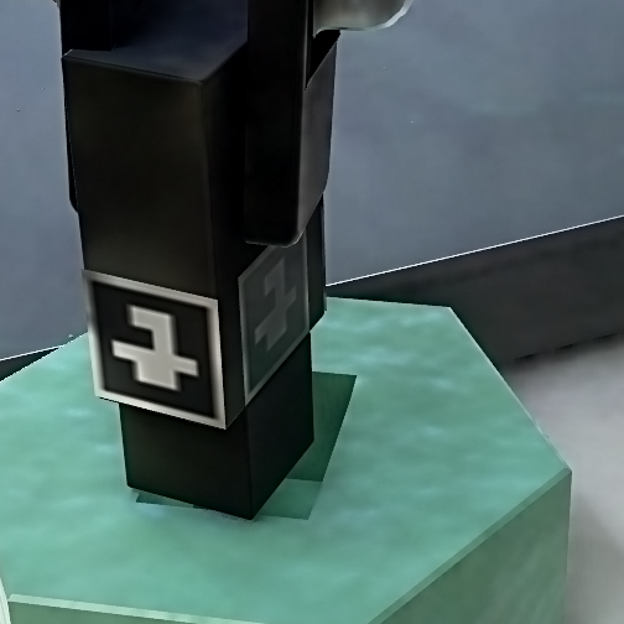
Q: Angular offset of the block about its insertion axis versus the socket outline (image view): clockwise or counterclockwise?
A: clockwise
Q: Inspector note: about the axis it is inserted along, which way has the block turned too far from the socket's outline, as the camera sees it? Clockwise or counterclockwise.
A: clockwise
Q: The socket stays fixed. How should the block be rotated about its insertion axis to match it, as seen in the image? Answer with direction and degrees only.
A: counterclockwise 14 degrees
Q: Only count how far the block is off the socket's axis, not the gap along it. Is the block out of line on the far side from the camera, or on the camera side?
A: On the camera side, 7.0 mm.
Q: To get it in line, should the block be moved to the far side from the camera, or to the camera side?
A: To the far side from the camera, 7.0 mm.
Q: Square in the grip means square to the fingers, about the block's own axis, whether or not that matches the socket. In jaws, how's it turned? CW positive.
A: +14°
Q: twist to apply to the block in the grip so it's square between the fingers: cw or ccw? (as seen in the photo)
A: ccw
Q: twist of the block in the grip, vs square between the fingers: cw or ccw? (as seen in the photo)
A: cw
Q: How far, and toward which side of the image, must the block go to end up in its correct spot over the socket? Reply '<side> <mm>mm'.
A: right 4.4mm
